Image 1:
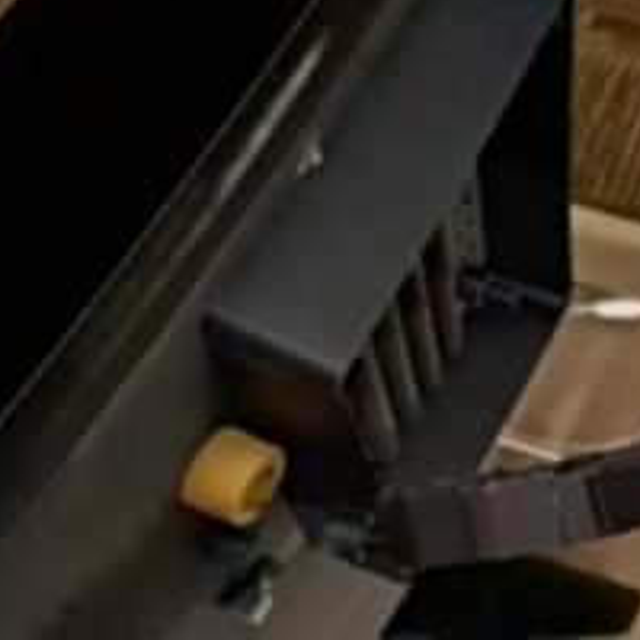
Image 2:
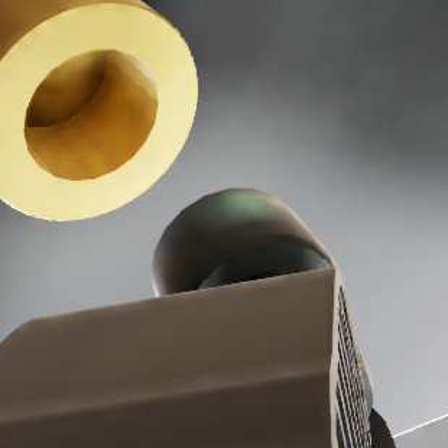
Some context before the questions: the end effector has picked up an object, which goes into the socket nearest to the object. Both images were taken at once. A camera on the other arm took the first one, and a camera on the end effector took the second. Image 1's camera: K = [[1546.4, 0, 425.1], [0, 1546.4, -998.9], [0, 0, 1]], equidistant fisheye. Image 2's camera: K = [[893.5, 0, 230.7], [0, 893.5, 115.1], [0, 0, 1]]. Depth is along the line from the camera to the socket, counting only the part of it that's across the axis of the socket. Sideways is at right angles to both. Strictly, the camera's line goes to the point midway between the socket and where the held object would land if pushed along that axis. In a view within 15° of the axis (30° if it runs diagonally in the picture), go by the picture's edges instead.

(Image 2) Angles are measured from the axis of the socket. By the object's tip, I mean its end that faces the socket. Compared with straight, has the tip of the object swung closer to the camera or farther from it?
farther
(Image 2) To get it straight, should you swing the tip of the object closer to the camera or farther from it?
closer
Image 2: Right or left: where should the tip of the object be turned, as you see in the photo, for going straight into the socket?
left
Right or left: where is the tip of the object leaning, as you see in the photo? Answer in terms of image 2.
right
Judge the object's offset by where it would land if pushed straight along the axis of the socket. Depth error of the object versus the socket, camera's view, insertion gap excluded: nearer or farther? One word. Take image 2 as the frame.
farther
